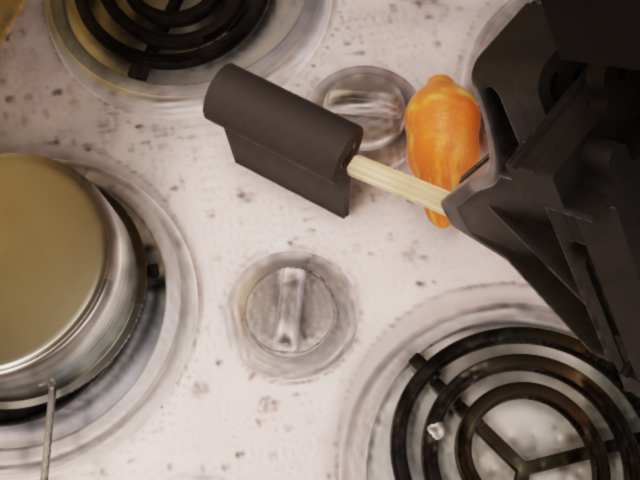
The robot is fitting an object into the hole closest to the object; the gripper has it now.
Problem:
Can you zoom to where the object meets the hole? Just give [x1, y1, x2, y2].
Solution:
[310, 110, 420, 220]
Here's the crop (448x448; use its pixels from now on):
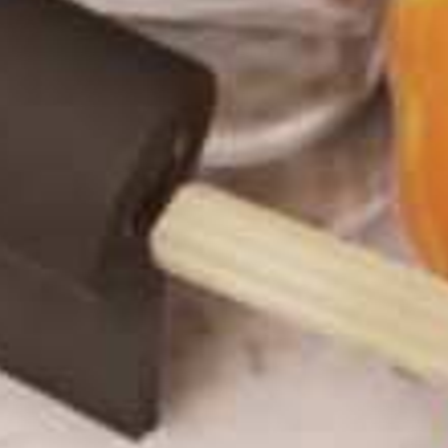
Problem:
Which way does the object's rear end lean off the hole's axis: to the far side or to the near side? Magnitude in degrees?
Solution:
Near side, 9 deg
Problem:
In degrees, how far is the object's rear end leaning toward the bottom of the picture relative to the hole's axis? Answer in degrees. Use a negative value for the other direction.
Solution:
-4
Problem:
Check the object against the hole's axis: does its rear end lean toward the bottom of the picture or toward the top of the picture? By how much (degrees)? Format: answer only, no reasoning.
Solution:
Up, 4 deg
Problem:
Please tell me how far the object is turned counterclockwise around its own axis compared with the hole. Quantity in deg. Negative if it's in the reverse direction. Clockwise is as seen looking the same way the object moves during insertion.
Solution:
-1
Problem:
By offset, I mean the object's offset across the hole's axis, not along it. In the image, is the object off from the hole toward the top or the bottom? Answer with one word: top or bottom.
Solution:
bottom
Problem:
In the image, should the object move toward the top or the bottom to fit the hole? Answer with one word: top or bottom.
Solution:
top
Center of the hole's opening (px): (156, 186)
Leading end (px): (168, 218)
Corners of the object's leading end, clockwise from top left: (188, 175), (192, 193), (147, 261), (143, 243)
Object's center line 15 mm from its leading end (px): (316, 279)
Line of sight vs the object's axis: 68 deg
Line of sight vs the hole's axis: 77 deg
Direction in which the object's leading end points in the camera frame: [-0.84, -0.39, 0.37]
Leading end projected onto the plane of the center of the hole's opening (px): (143, 206)
